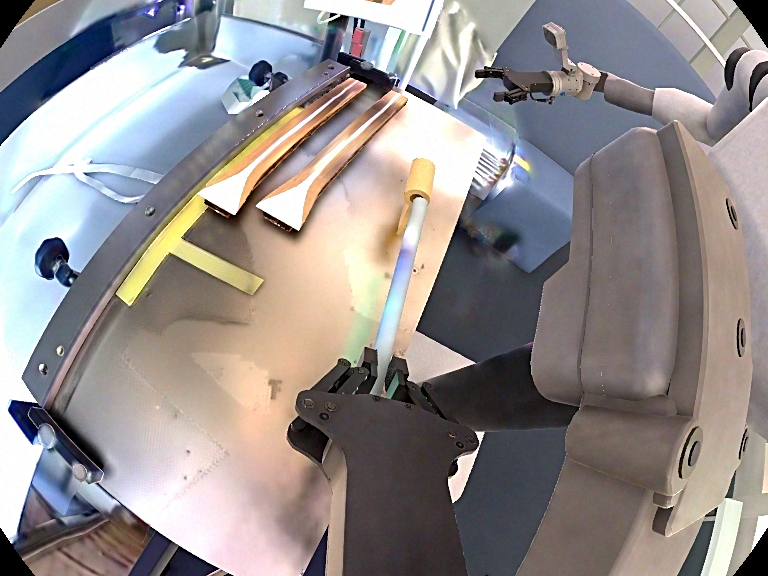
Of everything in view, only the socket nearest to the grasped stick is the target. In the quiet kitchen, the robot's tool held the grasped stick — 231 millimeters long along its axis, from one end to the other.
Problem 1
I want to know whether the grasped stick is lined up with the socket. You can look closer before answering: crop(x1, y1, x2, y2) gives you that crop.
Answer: crop(370, 160, 470, 260)
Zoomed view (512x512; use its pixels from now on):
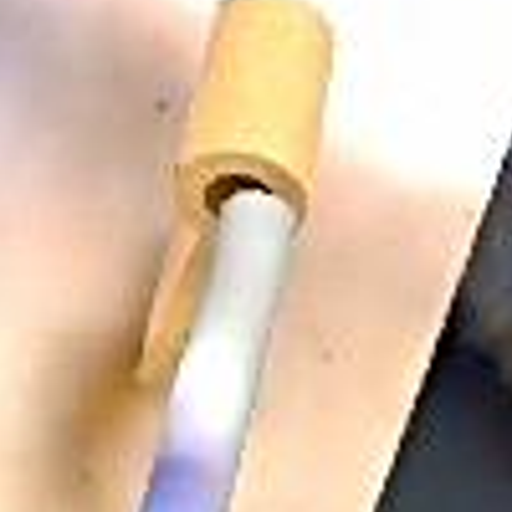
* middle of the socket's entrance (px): (239, 200)
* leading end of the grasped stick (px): (258, 217)
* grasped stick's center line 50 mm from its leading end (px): (200, 448)
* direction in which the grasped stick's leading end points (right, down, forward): [0.24, -0.86, 0.45]
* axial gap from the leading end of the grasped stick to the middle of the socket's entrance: 11.9 mm
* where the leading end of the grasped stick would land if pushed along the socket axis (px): (268, 170)
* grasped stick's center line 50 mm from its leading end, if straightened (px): (211, 448)
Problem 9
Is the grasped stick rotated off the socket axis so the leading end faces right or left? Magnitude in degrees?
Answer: right, 2°
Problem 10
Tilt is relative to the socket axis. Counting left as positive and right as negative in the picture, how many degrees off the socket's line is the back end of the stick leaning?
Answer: 2°
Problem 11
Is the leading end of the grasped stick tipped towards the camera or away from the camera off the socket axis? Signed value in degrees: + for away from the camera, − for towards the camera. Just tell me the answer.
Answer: -1
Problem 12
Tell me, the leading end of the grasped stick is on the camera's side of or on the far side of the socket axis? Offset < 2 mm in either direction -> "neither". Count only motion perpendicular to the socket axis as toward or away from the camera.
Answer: camera's side
